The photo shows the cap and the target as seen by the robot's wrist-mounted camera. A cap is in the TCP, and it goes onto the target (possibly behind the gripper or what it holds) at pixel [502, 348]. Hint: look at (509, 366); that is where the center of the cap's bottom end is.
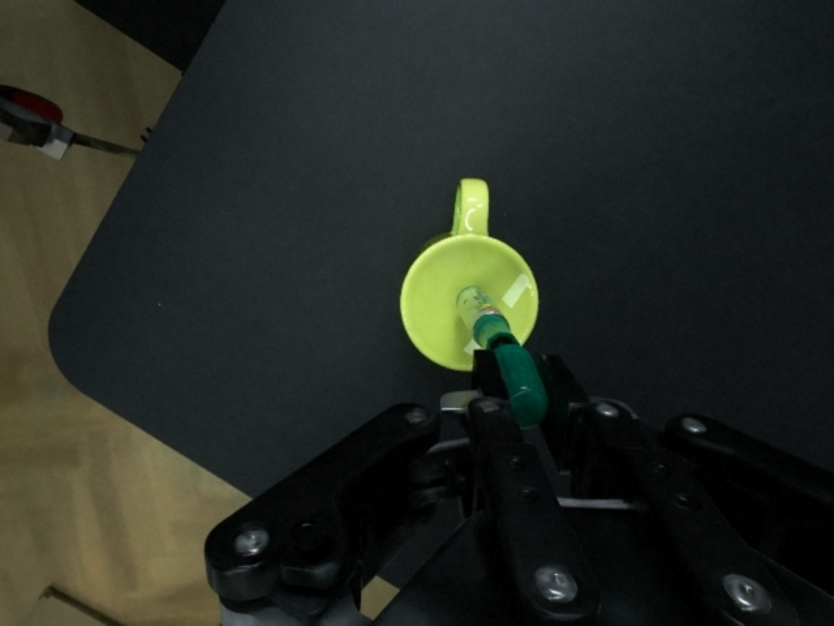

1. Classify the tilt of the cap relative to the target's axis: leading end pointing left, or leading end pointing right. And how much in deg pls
Right, 1°

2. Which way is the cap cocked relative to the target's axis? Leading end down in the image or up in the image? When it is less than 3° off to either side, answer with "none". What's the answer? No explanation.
Up

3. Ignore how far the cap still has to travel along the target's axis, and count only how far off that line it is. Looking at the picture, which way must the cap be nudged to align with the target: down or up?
Up

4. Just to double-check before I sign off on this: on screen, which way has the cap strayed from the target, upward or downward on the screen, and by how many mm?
Downward, 5.0 mm
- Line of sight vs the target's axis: 17°
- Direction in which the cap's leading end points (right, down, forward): [0.04, -0.29, 0.96]
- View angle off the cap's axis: 24°
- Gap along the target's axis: 6.2 mm
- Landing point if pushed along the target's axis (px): (506, 361)
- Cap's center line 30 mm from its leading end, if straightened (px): (526, 394)
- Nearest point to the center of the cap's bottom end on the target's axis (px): (505, 353)
